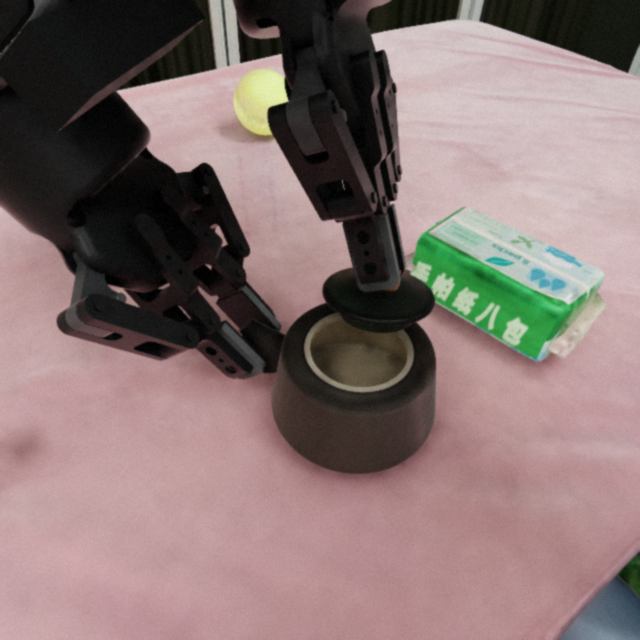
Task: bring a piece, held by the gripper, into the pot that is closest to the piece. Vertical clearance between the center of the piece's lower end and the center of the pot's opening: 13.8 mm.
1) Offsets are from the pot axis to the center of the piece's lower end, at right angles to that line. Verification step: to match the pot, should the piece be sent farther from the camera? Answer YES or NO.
NO
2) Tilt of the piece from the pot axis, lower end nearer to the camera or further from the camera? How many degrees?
nearer, 13 degrees
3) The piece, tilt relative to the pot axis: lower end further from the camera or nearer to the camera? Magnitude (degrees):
nearer, 13 degrees
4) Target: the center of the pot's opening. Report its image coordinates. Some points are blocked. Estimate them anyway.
(358, 347)
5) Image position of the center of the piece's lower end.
(375, 312)
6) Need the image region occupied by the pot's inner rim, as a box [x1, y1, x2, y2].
[310, 314, 408, 387]
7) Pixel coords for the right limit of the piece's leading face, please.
(413, 317)
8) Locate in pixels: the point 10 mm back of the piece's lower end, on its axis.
(377, 296)
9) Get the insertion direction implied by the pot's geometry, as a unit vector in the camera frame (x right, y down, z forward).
[-0.02, 0.71, 0.71]
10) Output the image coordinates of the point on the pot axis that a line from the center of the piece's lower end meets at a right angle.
(360, 330)
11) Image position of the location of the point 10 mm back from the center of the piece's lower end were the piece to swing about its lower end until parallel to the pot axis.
(377, 298)
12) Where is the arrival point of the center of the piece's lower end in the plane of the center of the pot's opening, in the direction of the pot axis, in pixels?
(373, 329)
